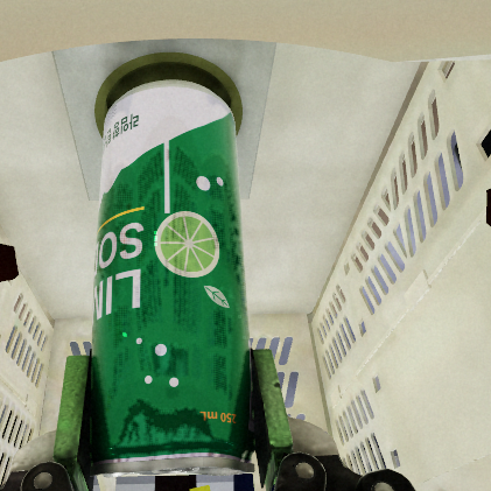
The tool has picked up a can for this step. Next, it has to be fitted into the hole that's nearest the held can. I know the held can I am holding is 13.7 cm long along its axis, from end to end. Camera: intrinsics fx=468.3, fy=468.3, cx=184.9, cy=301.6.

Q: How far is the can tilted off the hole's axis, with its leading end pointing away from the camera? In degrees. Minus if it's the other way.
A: -10

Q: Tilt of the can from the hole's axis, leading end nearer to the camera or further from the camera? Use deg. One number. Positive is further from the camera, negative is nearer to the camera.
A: -10
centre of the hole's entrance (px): x=169, y=120
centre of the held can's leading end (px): x=170, y=120

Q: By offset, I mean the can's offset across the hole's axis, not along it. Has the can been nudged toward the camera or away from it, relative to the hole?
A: Toward it
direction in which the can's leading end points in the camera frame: [-0.02, -0.94, 0.34]
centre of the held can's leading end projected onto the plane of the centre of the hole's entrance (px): x=169, y=109
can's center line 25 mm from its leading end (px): x=170, y=171
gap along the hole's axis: 6.6 mm
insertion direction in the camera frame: [-0.02, -0.86, 0.51]
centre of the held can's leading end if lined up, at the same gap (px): x=169, y=130
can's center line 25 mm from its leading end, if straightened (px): x=170, y=163
